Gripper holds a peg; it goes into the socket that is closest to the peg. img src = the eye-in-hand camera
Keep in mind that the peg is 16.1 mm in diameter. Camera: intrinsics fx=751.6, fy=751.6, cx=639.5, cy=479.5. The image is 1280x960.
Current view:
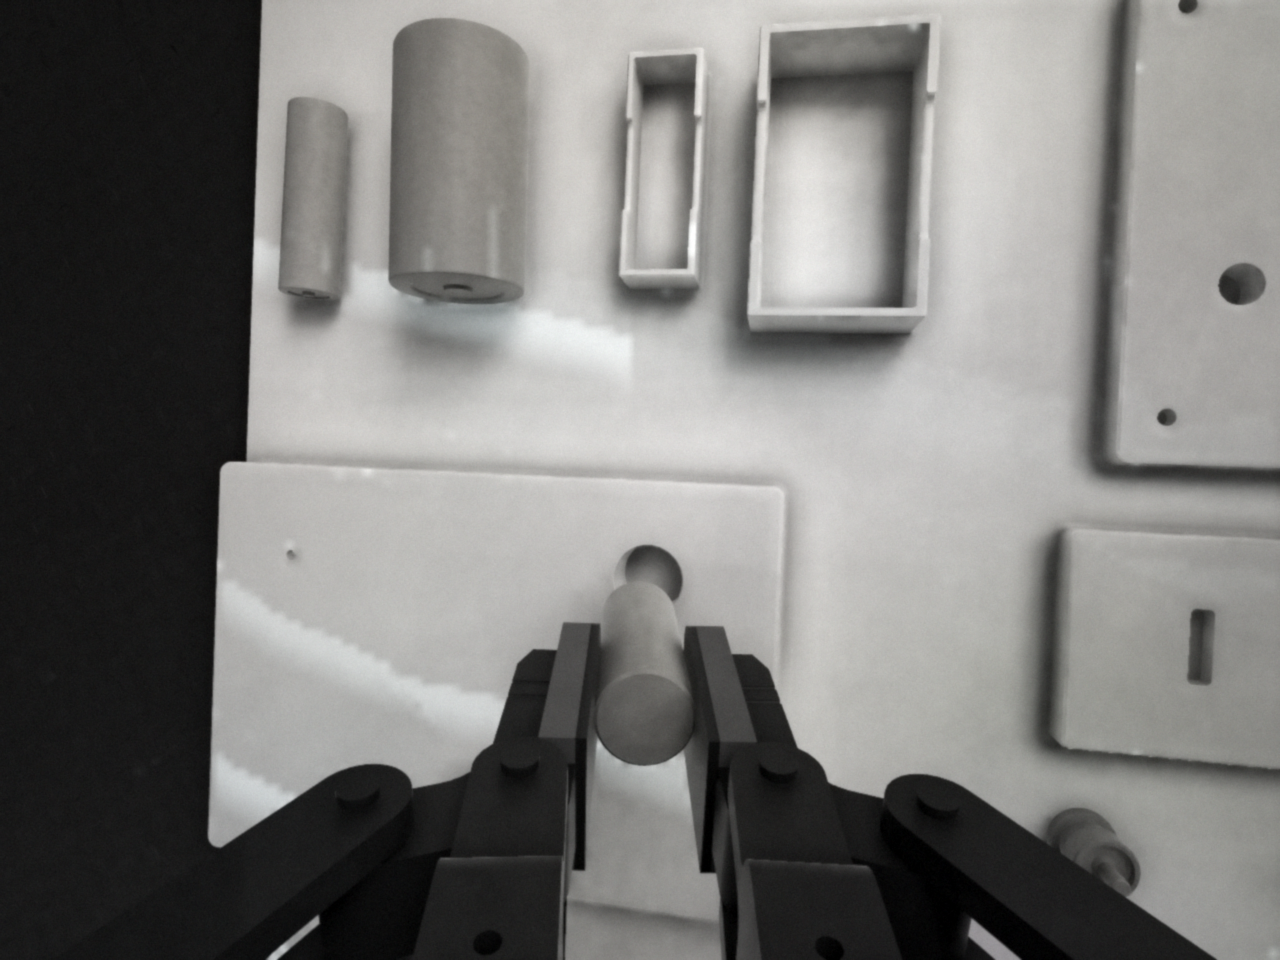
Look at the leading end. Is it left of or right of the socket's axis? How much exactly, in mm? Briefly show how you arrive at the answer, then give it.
Leading end at [638, 615], socket at [647, 580]
Gap along the axis ≈ 15.7 mm
Pushed straight in, it lands at [650, 603]
Its miss has a component of 2.8 px right
Scale that way ≈ 4.07 px/mm
Offset = 2.8 / 4.07 = 0.7 mm
Answer: 0.7 mm right

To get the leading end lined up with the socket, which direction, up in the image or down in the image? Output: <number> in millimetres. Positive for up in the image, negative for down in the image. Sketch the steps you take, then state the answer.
Leading end at [638, 615], socket at [647, 580]
Gap along the axis ≈ 15.7 mm
Pushed straight in, it lands at [650, 603]
Its miss has a component of 23.7 px down in the image
Scale that way ≈ 4.12 px/mm
Offset = 23.7 / 4.12 = 5.8 mm
Answer: 5.8

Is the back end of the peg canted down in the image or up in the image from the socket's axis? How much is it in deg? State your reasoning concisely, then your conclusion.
Leading end at [638, 615]
30 mm back along its center line: [641, 669]
If it were straight, that would be at [607, 646]
The difference has a component of 23.0 px down in the image
At about 5.48 px/mm, that's 23.0 / 5.48 = 4.2 mm
Its back end leans asin(4.2 / 30) = 8° that way, so its leading end points up in the image
Answer: 8 deg down

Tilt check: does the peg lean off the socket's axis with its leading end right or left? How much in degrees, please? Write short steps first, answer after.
Leading end at [638, 615]
30 mm back along its center line: [641, 669]
If it were straight, that would be at [607, 646]
The difference has a component of 32.9 px right
At about 5.38 px/mm, that's 32.9 / 5.38 = 6.1 mm
Its back end leans asin(6.1 / 30) = 12° that way, so its leading end points left
Answer: 12 deg left

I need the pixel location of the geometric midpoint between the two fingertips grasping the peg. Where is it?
[641, 690]

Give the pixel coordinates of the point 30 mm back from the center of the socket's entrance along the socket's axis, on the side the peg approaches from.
[621, 600]

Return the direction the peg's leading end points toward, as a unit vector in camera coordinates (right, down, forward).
[-0.02, -0.15, 0.99]

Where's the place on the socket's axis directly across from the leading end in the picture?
[635, 589]
